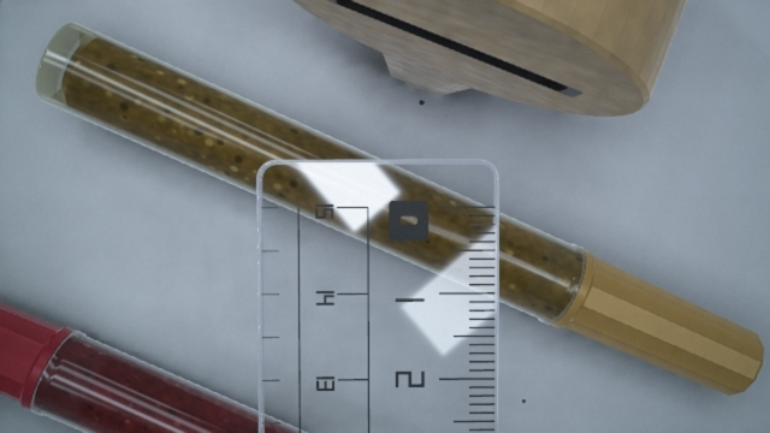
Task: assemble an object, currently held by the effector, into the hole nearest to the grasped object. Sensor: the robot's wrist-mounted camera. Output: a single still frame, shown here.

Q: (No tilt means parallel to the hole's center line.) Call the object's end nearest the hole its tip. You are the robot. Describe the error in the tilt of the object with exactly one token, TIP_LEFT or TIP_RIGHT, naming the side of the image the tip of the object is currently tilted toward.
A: TIP_LEFT
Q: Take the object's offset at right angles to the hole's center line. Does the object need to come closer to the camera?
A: No.
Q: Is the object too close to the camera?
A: Yes.
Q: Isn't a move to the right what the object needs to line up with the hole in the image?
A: Yes
